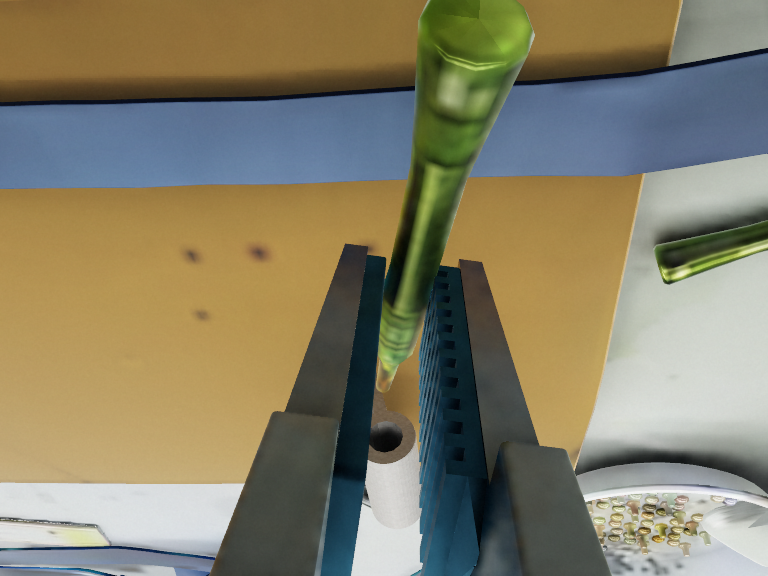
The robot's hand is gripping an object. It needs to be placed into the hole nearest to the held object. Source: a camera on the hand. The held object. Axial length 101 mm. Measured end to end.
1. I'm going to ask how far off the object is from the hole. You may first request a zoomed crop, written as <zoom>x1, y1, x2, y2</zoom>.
<zoom>250, 290, 500, 540</zoom>
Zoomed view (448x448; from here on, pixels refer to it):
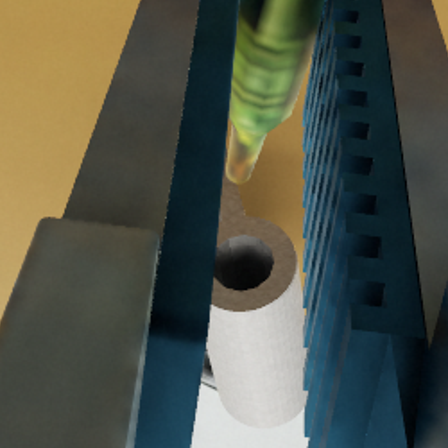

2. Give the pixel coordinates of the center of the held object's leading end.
(238, 171)

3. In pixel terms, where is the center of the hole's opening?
(242, 262)

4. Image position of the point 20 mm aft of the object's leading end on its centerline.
(254, 111)

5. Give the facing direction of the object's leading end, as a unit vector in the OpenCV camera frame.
[-0.08, 0.45, 0.89]

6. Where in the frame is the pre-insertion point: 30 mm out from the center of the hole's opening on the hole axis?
(218, 137)

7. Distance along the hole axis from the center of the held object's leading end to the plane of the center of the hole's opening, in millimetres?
29.5 mm

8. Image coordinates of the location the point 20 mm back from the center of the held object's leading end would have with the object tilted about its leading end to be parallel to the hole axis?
(220, 67)

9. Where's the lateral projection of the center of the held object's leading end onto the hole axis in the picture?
(219, 140)

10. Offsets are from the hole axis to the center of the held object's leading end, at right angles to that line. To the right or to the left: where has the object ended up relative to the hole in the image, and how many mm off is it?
To the right, 1.7 mm

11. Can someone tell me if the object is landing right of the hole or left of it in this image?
It's landing right of it.

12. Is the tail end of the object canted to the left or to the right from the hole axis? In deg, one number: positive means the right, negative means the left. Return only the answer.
8

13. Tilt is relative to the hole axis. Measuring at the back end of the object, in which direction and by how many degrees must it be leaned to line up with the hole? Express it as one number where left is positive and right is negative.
+8°

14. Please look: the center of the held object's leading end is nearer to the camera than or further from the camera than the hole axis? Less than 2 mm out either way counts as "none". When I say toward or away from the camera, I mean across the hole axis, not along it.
nearer

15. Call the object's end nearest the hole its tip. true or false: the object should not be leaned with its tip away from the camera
true

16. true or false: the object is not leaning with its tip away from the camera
false
